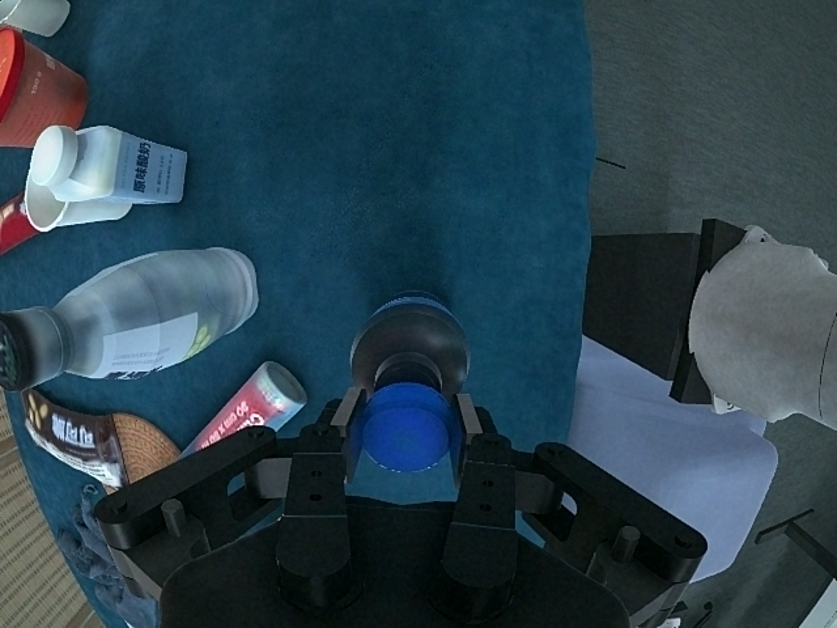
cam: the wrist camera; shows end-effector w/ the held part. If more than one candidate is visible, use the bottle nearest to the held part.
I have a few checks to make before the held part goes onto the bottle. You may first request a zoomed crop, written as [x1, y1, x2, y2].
[330, 320, 470, 460]
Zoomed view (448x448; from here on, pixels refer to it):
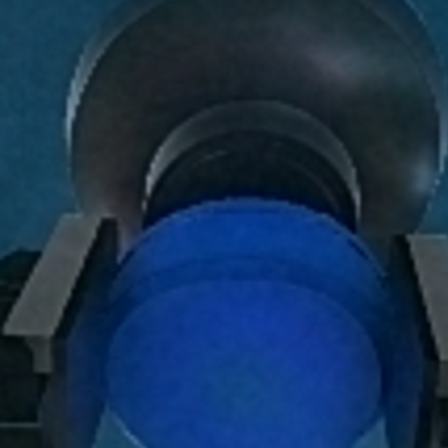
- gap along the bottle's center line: 7.9 mm
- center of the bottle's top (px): (250, 239)
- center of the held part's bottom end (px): (248, 314)
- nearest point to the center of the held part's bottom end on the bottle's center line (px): (249, 262)
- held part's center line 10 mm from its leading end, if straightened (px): (247, 350)
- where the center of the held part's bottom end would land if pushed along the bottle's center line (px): (249, 288)
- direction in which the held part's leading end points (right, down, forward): [0.00, -0.29, 0.96]
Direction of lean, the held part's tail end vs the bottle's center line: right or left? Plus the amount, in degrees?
0°
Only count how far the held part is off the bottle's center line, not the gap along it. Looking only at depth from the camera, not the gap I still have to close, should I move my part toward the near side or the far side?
Toward the near side.
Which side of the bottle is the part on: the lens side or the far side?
the far side
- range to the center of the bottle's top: 15.9 cm
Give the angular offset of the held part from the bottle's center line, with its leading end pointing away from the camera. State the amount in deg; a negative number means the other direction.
-7
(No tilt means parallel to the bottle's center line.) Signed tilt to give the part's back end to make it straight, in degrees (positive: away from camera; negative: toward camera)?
-7°
